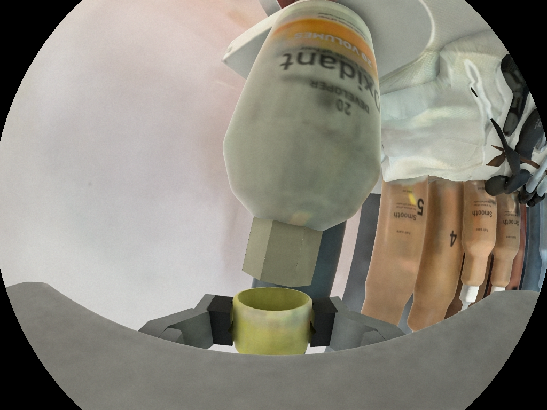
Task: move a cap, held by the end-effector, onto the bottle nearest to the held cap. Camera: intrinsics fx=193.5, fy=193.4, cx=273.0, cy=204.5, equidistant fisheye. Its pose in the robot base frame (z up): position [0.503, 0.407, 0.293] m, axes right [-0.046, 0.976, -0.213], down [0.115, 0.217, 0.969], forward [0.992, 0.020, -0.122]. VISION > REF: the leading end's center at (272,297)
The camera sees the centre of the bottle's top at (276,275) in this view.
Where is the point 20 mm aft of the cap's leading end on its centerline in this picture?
(271,336)

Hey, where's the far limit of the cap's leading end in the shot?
(275,286)

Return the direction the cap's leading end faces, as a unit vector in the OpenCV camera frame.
[0.03, -0.99, 0.13]

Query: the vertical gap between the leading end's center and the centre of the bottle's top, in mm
10.9 mm

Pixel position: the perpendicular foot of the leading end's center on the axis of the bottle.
(270,299)

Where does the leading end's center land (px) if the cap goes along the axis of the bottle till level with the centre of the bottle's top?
(278,273)

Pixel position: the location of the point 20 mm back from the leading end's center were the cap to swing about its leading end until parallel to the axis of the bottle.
(263,335)

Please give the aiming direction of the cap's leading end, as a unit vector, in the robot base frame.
[0.02, -0.18, -0.98]

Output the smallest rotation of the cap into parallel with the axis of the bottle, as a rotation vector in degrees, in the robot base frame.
[10, 1, 0]

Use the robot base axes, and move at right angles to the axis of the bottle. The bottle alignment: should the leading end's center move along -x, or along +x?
-x

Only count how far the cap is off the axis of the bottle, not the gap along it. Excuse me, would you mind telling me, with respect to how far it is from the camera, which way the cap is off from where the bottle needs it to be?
Too far from the camera

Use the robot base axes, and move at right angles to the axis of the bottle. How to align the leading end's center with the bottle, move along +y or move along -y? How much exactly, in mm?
-y, 0.9 mm

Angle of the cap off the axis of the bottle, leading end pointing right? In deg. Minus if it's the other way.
-10

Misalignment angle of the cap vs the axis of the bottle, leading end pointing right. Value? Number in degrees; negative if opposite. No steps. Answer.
-10

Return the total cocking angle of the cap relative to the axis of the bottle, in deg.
10°

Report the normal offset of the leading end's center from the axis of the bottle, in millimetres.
3.7 mm
